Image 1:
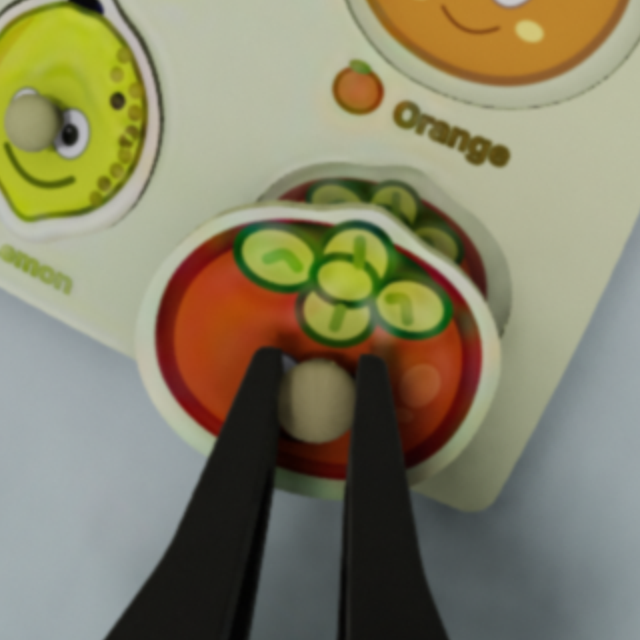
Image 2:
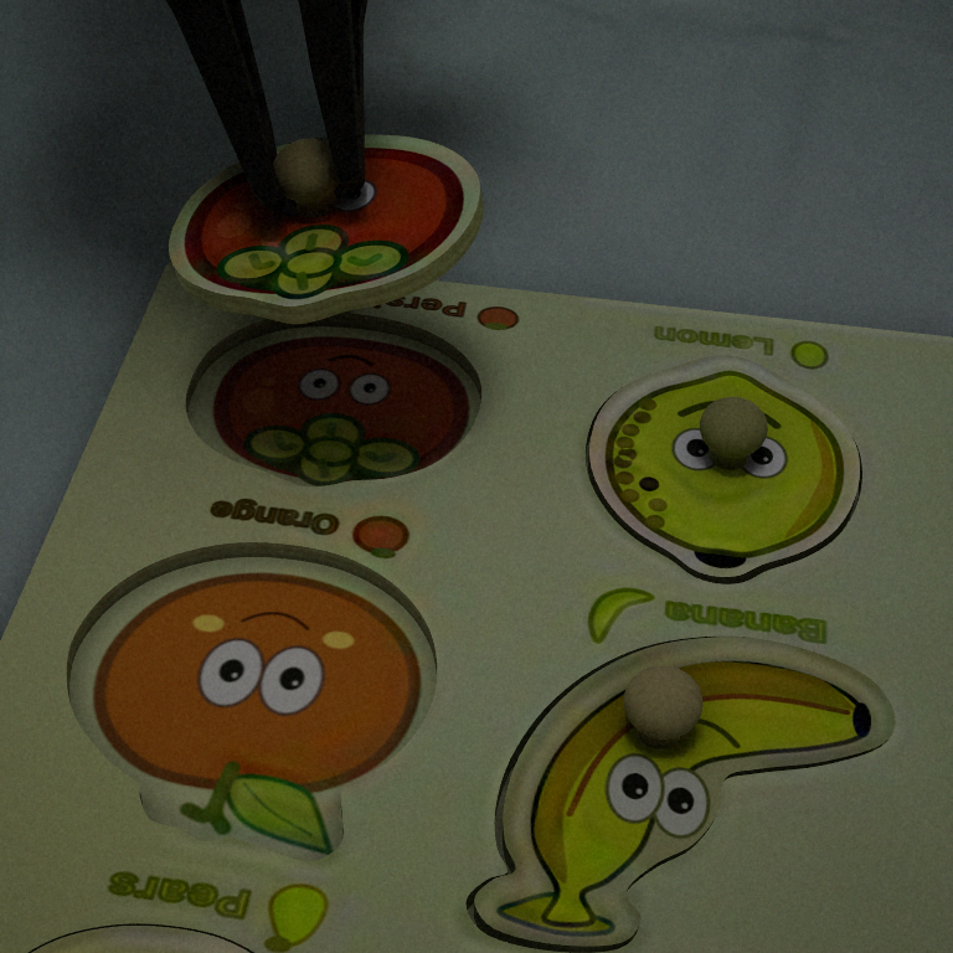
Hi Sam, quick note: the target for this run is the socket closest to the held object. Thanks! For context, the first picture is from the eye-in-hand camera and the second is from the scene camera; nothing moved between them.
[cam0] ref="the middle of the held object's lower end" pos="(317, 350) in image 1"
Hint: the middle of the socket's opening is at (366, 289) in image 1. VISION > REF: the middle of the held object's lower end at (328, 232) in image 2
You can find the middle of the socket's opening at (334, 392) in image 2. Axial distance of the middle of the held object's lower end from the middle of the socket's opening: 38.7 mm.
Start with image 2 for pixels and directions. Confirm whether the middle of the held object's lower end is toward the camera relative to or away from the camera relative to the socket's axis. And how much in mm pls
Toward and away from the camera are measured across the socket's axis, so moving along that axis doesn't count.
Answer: 2.1 mm toward

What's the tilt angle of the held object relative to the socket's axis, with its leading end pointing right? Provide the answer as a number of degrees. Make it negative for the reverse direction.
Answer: 10.6

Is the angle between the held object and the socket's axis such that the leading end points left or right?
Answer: right
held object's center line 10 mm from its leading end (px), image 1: (312, 378)
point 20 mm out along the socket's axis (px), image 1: (344, 323)
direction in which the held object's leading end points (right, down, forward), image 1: [0.10, -0.14, 0.99]
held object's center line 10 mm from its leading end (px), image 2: (315, 184)
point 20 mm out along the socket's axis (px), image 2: (330, 309)
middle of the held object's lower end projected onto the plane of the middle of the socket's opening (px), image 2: (336, 400)
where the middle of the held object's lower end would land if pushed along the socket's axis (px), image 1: (367, 278)
